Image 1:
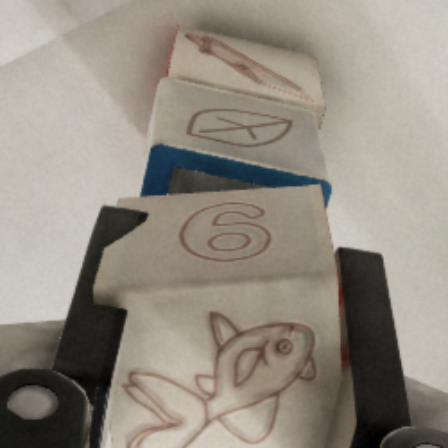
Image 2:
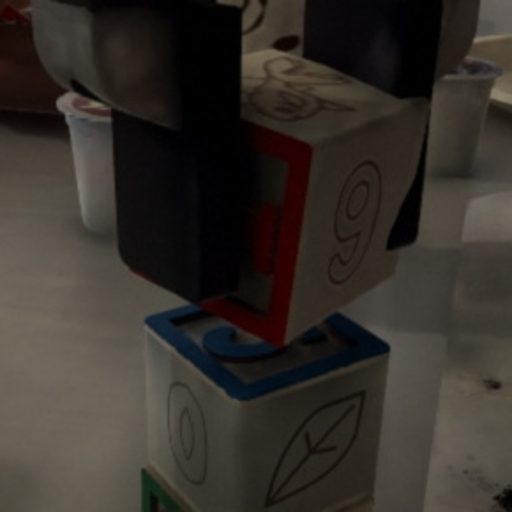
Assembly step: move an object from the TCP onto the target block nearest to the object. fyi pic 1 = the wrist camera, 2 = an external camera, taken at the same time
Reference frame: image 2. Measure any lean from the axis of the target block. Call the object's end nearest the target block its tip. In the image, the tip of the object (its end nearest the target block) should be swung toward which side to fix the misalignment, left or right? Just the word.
right
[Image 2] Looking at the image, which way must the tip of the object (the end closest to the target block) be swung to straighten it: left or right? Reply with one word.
right
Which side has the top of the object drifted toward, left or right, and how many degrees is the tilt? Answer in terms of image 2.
Right, 4°
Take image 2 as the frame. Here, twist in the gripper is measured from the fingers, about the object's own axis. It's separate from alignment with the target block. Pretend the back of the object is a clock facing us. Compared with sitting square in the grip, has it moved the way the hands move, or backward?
It has moved backward, 15°.
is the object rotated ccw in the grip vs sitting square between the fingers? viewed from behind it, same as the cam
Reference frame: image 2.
yes
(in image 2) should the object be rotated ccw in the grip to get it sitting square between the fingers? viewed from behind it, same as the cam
no
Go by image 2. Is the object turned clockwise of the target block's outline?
No.
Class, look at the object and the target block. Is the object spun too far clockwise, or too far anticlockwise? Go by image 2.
anticlockwise
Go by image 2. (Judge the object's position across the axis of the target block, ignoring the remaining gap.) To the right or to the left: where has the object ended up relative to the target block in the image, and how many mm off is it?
To the left, 1 mm
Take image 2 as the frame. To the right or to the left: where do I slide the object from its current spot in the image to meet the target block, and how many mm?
To the right, 1 mm
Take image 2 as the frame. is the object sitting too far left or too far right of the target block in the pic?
too far left
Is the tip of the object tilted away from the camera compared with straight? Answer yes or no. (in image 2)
yes
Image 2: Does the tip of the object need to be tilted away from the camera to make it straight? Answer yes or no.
no
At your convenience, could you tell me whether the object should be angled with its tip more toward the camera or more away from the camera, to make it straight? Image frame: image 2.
Toward
